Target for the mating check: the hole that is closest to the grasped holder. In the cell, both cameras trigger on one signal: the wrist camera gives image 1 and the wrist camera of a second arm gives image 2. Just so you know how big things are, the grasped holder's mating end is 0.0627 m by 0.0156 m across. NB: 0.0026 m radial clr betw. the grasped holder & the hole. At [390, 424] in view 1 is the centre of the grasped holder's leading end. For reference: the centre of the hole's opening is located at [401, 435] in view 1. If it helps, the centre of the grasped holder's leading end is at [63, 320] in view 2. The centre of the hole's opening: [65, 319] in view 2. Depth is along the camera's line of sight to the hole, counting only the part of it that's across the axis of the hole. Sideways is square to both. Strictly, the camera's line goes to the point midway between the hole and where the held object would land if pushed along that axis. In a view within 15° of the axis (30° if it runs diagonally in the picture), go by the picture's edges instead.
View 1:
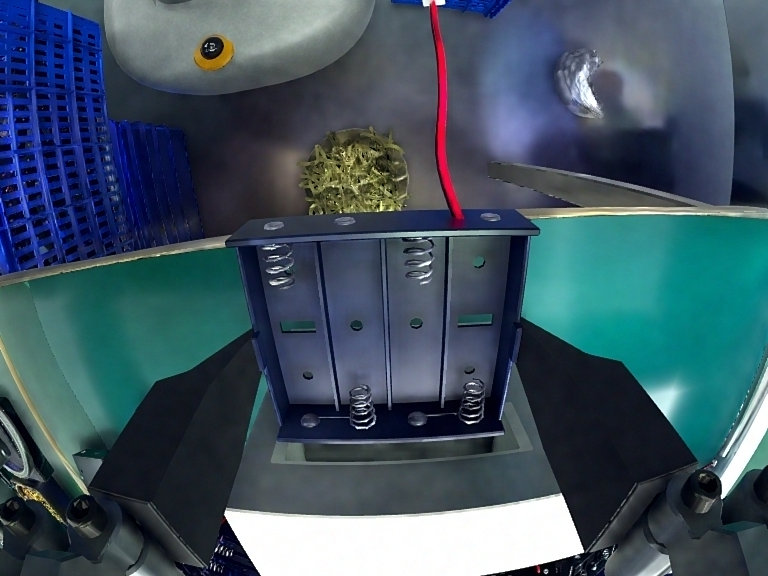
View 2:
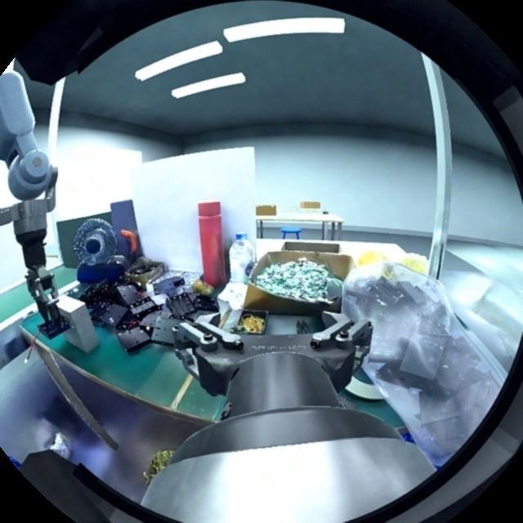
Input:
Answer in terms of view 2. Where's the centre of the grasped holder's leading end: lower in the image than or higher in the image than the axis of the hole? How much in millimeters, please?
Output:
higher, 1 mm
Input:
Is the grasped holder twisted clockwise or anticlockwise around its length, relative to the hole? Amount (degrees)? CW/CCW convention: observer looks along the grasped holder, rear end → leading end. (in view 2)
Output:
clockwise, 1°
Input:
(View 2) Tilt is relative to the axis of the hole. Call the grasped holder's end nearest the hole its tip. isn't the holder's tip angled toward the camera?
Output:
no
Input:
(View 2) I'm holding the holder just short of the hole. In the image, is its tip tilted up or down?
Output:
Down
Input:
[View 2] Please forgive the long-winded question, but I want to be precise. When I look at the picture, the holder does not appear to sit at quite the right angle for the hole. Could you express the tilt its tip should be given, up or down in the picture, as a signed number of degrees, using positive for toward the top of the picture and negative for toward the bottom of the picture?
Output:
+4°
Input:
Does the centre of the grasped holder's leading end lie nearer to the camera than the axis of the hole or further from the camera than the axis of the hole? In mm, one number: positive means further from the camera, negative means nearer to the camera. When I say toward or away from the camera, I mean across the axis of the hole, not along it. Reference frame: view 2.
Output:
-4
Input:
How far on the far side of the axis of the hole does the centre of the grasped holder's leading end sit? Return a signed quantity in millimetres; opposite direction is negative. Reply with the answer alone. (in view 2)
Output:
-4
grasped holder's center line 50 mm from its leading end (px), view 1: [383, 258]
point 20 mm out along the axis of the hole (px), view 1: [401, 382]
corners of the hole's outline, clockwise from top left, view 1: [295, 414], [501, 405], [520, 448], [284, 460]
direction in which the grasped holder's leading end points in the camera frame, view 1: [0.04, 0.90, 0.43]
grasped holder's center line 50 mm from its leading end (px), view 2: [45, 330]
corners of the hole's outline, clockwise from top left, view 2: [57, 312], [70, 319], [73, 328], [60, 320]
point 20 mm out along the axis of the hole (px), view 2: [58, 324]
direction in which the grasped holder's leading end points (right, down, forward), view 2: [0.21, -0.24, 0.95]
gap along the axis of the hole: 7 mm
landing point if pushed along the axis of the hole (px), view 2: [65, 319]
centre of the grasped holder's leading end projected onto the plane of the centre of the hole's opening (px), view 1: [390, 440]
